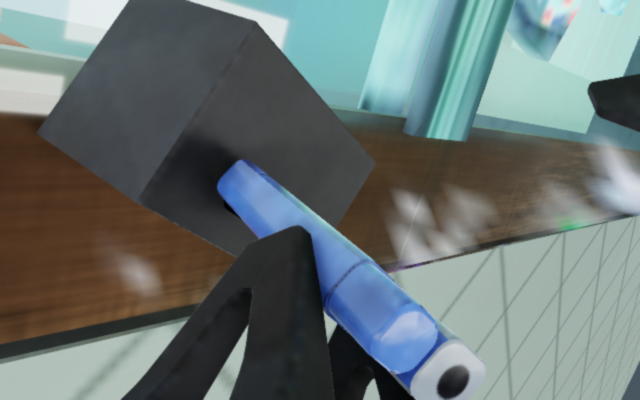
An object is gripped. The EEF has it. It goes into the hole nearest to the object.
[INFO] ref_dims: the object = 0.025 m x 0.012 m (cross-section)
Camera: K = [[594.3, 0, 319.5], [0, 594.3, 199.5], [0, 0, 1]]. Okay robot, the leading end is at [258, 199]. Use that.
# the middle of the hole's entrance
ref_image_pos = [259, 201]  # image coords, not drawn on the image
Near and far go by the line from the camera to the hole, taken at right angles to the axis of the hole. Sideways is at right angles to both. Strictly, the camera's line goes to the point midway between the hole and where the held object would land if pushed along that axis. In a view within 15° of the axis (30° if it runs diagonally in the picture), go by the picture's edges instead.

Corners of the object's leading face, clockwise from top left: [242, 153], [302, 210], [273, 242], [210, 187]
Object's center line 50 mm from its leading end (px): [340, 276]
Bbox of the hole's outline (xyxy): [218, 159, 295, 238]
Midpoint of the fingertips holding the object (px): [329, 271]
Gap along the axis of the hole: 11.7 mm
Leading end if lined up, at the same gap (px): [286, 216]
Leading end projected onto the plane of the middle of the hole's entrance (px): [231, 183]
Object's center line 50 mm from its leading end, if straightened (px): [408, 283]
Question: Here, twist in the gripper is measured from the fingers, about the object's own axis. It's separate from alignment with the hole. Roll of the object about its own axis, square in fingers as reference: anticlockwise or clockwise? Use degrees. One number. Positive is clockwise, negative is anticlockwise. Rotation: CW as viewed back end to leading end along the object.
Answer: 2
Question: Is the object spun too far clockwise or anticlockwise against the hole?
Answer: clockwise
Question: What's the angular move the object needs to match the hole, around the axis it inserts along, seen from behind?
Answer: 6 degrees counterclockwise
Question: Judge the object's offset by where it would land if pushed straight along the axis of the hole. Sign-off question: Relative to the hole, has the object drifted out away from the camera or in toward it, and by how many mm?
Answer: In toward the camera, 14.3 mm
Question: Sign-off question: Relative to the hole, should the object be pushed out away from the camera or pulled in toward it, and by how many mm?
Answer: Out away from the camera, 14.3 mm
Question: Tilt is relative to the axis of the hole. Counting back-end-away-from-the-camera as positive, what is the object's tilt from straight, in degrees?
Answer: -23 degrees
